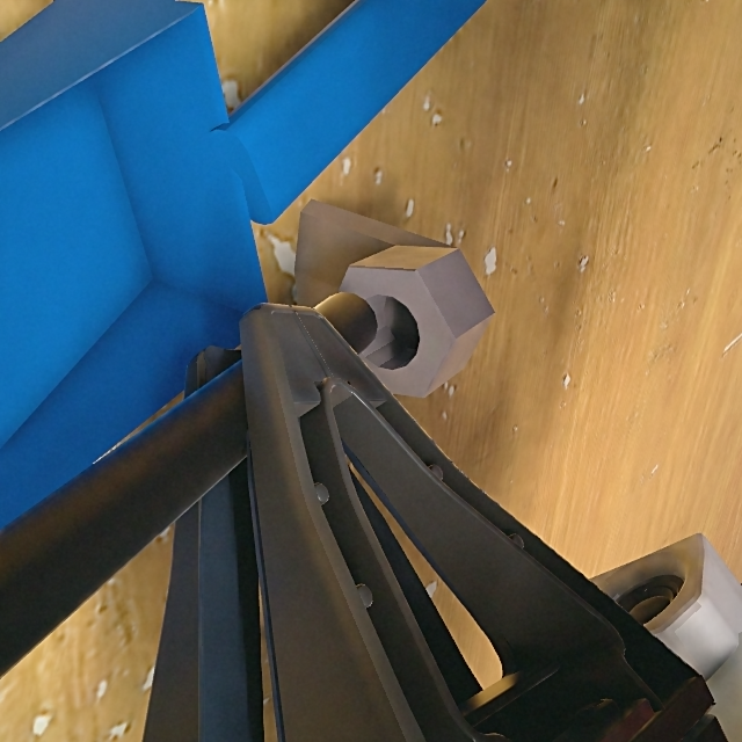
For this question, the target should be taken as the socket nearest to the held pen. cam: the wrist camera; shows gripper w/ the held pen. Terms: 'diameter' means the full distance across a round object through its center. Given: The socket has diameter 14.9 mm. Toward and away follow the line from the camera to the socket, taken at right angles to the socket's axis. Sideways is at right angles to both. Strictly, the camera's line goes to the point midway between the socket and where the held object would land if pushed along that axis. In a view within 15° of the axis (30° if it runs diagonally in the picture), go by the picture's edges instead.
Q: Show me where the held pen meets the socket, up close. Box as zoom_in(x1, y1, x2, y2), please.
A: zoom_in(260, 210, 470, 420)
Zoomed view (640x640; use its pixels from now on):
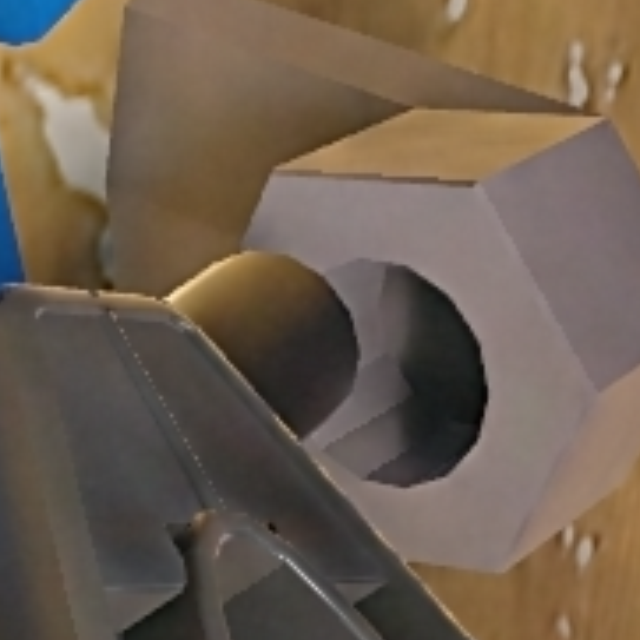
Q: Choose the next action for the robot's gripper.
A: Tilt the held pen's rear end 6 degrees up in the image and 6 degrees farther from the camera, pivoting on its leading end. Move the held pen 5 mm down in the image and 4 mm farther from the camera. Then guide it straight in.
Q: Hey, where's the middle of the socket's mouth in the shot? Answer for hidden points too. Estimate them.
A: (383, 374)
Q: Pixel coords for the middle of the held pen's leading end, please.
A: (278, 336)
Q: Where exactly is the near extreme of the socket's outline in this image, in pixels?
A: (472, 327)
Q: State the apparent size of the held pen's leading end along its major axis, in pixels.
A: 188
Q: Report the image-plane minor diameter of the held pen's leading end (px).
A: 161
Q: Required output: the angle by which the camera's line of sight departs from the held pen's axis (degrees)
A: 31
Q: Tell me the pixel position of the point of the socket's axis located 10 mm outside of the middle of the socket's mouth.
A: (297, 423)
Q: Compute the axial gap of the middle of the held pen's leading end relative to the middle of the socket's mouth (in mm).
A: 12
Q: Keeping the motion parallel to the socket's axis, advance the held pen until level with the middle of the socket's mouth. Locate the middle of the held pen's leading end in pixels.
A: (386, 280)
